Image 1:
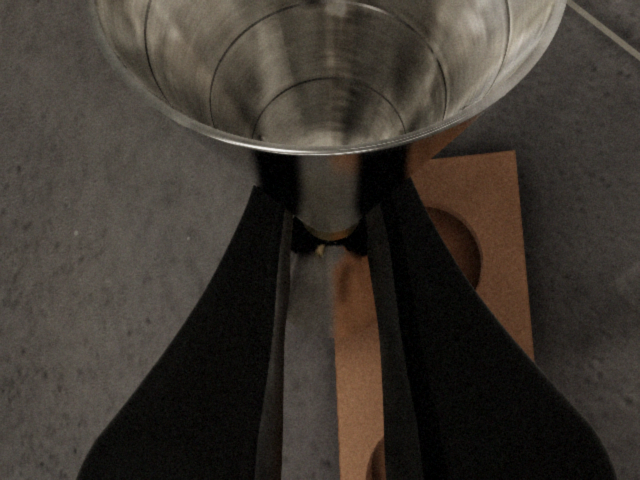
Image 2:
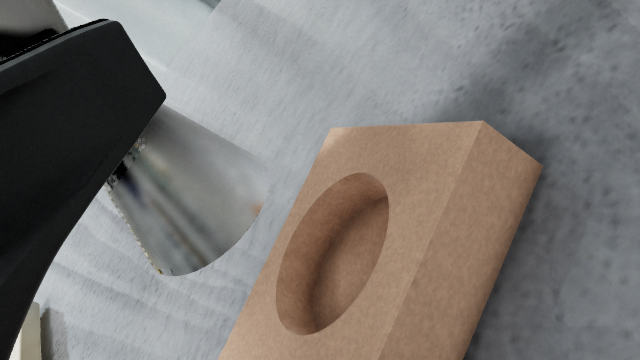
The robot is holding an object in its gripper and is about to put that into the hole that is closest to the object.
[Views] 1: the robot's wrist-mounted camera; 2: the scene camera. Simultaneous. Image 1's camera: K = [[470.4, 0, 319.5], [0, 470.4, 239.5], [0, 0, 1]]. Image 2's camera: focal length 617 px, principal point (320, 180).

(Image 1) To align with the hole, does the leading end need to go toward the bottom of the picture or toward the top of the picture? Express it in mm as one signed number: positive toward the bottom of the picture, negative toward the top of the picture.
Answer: -5.0

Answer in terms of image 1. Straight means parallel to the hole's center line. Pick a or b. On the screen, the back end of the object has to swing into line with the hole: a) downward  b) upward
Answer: a

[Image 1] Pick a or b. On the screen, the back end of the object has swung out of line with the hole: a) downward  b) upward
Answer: b

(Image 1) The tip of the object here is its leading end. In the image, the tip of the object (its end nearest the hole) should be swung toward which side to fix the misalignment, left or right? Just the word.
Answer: right

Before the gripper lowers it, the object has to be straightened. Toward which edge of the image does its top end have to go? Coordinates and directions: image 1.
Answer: Left
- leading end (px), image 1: (332, 273)
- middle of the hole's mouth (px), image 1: (417, 261)
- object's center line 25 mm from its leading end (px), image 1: (331, 247)
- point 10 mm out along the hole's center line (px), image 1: (415, 259)
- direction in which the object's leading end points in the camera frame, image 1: [0.03, 0.35, 0.94]
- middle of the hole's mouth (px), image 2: (327, 250)
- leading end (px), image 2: (207, 212)
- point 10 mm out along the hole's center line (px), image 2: (297, 233)
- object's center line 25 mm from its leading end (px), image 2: (145, 153)
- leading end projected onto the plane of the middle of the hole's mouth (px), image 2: (280, 249)
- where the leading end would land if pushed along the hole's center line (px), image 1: (348, 276)

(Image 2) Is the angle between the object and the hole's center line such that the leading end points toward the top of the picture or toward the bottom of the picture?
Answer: down

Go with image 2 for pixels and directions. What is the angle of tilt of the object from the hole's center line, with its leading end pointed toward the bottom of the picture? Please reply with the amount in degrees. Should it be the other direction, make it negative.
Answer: 14.2
